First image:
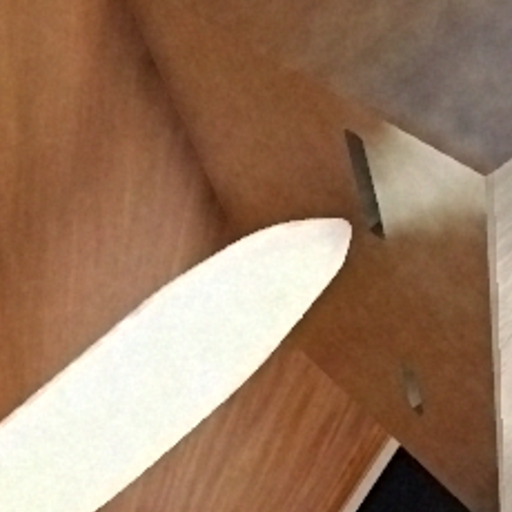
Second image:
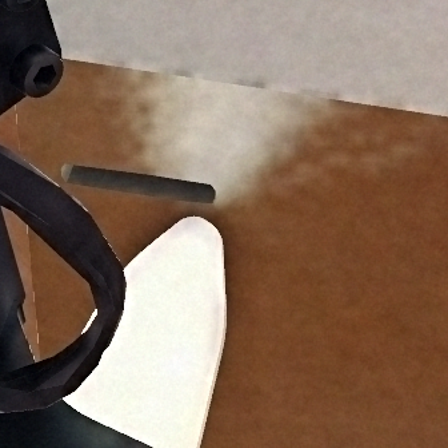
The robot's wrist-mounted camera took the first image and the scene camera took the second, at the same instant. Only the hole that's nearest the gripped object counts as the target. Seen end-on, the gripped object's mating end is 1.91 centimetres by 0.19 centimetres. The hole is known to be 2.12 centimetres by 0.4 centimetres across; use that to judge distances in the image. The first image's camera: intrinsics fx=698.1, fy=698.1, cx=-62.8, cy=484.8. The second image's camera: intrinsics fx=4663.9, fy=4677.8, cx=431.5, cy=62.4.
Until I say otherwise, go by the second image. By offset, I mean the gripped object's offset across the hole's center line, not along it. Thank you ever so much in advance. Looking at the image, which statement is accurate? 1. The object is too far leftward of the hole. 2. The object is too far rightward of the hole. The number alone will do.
2
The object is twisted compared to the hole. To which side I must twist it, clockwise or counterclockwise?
Clockwise
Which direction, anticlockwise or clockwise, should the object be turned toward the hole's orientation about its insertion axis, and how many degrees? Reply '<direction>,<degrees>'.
clockwise,21
